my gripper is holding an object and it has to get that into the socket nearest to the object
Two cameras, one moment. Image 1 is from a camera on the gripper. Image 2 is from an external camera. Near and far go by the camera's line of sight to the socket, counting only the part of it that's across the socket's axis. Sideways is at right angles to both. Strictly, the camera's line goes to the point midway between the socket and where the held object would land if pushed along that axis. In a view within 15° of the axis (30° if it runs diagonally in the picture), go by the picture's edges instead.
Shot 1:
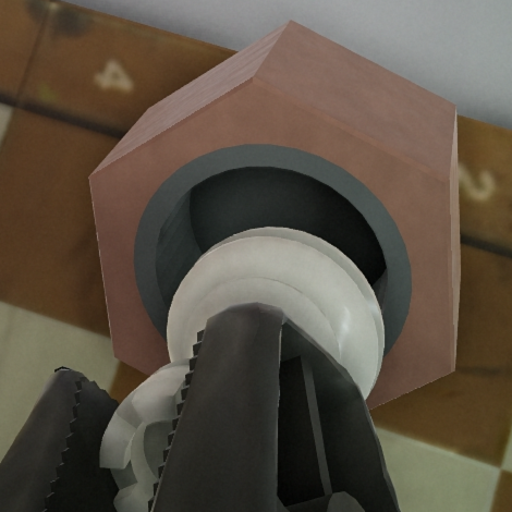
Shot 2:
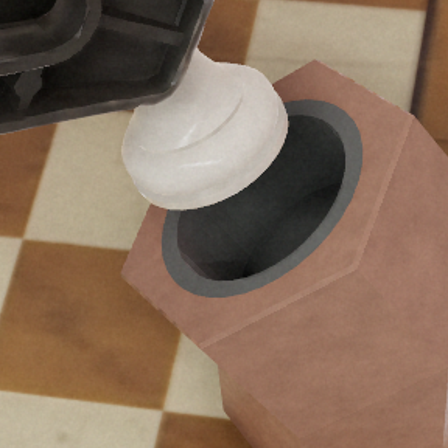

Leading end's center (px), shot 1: [281, 327]
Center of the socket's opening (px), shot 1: [268, 275]
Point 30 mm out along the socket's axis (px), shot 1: [190, 472]
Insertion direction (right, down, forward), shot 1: [0.22, -0.32, 0.92]
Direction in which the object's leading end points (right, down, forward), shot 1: [0.30, -0.15, 0.94]
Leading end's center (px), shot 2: [213, 151]
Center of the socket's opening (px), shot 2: [259, 196]
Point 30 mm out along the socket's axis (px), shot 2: [99, 30]
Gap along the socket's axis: 1.2 cm
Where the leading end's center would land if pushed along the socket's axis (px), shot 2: [271, 211]
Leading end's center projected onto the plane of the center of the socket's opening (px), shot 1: [302, 264]
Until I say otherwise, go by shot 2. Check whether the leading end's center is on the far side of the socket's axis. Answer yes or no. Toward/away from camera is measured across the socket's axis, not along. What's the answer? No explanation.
No
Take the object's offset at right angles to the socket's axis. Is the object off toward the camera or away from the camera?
toward the camera
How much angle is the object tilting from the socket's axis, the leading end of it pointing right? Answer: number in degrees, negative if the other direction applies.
-11
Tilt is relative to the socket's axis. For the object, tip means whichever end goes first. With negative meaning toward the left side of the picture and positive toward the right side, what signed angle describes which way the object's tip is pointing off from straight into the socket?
-11°
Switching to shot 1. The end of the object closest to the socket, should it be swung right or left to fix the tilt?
It should be swung left.
